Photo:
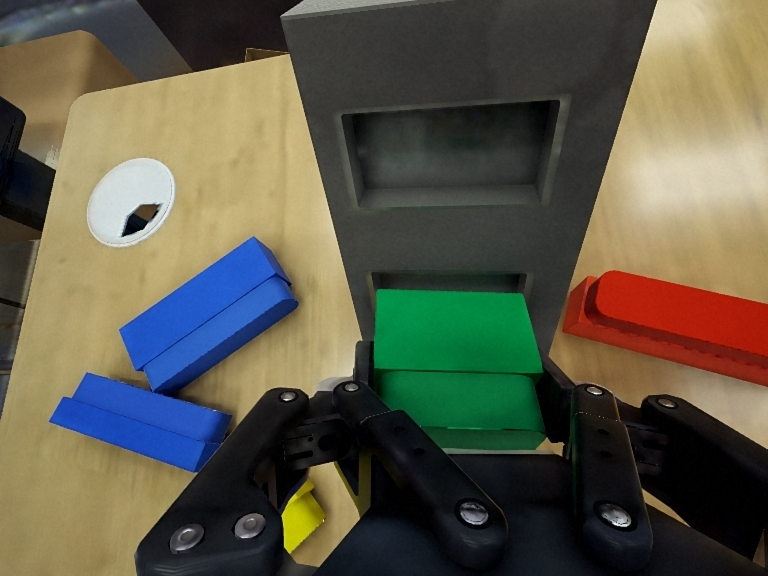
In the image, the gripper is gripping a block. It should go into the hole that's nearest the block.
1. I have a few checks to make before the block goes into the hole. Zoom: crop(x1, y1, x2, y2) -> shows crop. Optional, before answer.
crop(320, 180, 660, 520)
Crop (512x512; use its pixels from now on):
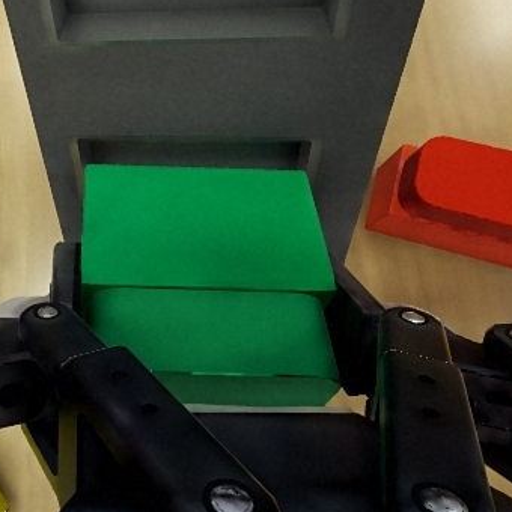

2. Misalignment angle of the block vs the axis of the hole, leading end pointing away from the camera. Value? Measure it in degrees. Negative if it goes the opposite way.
-5

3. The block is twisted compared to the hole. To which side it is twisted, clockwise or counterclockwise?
Clockwise

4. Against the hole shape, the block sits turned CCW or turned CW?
CW

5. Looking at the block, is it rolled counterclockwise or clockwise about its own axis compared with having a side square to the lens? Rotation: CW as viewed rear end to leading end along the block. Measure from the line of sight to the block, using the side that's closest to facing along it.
Clockwise

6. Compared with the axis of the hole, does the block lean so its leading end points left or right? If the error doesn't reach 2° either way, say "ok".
Left

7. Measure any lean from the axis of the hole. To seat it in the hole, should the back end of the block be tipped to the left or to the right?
left

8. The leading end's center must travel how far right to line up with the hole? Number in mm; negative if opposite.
0
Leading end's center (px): x=188, y=199
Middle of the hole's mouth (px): x=190, y=181
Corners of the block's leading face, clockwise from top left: x=85, y=163, x=306, y=170, x=278, y=231, x=84, y=225
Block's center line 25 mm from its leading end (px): x=195, y=272
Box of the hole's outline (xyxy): [76, 138, 312, 222]
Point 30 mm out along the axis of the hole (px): x=187, y=261
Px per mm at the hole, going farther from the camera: 2.2
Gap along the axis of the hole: 7 mm
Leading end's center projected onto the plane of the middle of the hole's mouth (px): x=188, y=182
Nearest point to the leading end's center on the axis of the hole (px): x=189, y=199
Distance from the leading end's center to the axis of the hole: 1 mm
